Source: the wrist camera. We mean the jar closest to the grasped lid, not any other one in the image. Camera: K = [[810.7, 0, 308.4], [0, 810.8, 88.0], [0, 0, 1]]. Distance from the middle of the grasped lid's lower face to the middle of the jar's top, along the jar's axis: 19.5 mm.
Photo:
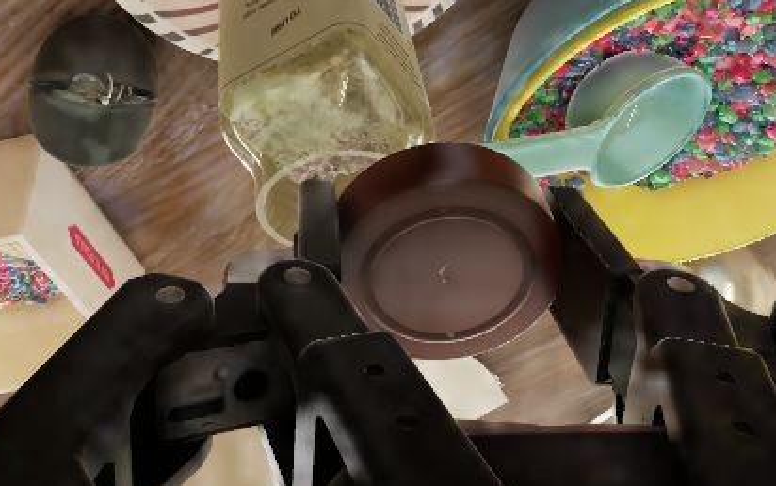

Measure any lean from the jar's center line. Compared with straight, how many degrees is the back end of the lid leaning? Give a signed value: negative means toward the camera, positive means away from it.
-15°
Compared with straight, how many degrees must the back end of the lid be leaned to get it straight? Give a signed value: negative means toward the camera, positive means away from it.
+15°
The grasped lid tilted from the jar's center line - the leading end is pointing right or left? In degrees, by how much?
Right, 1 degree
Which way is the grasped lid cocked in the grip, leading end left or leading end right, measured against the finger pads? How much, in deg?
0 degrees
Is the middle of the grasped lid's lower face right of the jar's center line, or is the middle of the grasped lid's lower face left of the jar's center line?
Right
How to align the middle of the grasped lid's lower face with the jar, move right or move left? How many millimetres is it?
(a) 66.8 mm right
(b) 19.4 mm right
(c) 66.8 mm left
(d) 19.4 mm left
d
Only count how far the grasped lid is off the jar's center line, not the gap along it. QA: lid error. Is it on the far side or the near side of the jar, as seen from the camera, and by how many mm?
Near side, 10.9 mm
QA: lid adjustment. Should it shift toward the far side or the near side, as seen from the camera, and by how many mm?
Far side, 10.9 mm
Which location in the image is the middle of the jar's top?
(339,205)
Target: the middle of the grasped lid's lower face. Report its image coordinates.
(437,234)
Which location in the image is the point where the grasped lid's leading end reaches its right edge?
(550,217)
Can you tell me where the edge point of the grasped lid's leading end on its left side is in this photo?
(326,251)
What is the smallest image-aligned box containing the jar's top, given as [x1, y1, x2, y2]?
[256, 149, 422, 253]
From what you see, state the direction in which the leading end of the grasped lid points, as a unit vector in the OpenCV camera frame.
[-0.01, -0.50, 0.87]
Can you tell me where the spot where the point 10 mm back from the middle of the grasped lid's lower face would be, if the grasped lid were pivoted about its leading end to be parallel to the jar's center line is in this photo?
(447,277)
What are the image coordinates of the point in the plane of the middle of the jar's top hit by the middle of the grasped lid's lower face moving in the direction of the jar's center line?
(420,160)
